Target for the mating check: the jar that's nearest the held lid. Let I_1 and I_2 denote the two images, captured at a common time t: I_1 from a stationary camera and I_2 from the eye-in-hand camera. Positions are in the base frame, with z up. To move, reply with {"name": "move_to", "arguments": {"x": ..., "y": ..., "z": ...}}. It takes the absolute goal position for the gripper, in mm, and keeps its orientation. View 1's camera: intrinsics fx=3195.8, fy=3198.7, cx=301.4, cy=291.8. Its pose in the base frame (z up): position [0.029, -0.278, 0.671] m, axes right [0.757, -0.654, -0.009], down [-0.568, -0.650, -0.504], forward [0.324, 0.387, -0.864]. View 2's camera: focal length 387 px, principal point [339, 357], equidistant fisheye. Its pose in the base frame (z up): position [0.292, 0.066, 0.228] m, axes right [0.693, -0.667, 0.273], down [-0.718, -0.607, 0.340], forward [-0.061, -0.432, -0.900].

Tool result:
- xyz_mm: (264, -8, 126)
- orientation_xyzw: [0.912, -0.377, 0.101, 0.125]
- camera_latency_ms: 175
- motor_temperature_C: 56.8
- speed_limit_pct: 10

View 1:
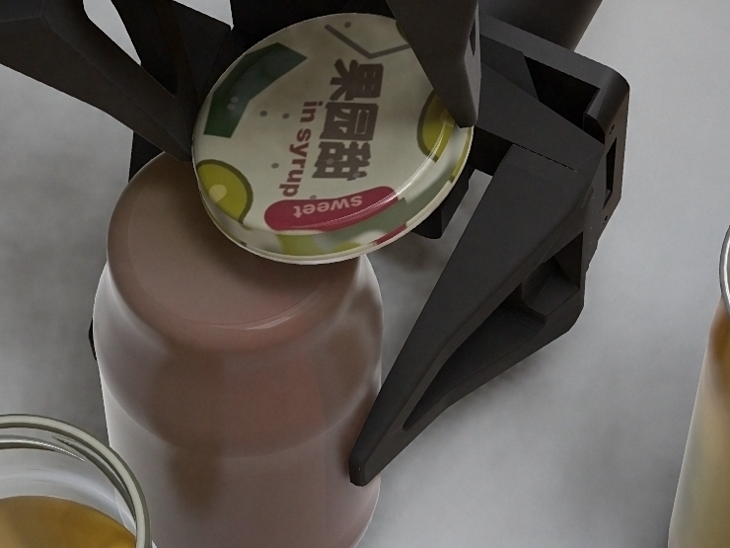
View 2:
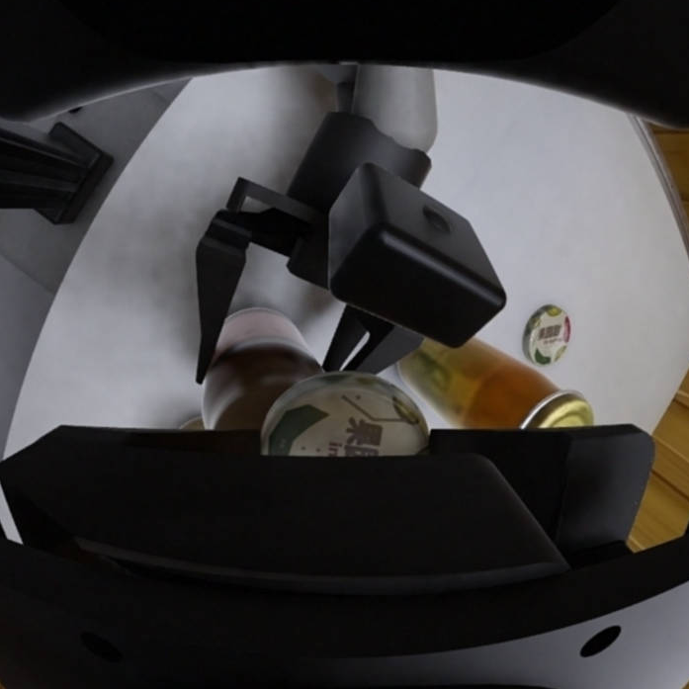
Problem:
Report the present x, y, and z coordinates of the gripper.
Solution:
(264, -8, 126)
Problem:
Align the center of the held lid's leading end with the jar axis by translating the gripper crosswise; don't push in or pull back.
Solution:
{"name": "move_to", "arguments": {"x": 242, "y": -1, "z": 126}}
